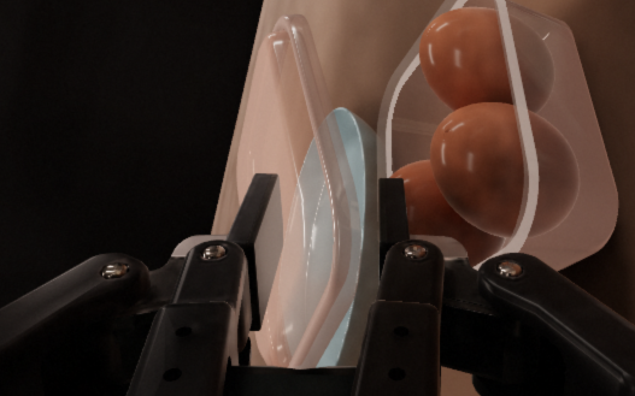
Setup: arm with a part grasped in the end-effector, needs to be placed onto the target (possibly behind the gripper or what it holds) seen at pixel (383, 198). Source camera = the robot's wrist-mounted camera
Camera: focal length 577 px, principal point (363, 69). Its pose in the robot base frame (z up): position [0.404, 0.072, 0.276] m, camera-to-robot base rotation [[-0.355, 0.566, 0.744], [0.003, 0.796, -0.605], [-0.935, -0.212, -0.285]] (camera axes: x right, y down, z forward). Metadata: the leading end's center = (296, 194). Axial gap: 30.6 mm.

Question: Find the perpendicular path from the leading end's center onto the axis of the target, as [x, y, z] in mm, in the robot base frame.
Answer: [-4.9, -1.1, 0.0]

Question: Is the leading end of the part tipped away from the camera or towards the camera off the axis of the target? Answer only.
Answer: Away

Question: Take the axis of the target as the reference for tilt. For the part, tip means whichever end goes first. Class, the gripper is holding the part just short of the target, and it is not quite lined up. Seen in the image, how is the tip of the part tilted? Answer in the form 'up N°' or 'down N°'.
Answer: up 12°

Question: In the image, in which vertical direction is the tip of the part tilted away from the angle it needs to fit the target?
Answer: Up

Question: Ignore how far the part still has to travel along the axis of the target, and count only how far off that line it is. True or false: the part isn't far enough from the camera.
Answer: False

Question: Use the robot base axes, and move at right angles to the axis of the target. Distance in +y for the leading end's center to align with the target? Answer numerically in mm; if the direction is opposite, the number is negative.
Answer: -1.1

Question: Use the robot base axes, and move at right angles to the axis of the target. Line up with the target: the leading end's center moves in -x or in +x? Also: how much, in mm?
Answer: 4.9 mm -x

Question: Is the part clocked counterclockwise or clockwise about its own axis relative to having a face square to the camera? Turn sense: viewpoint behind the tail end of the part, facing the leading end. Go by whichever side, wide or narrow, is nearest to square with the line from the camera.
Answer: Counterclockwise

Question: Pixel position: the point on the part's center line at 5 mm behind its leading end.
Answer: (282, 195)

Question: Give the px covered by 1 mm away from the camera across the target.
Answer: 1.0

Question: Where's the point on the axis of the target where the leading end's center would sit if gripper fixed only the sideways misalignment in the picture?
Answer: (300, 185)

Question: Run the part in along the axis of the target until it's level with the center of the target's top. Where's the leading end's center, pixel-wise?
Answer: (378, 206)
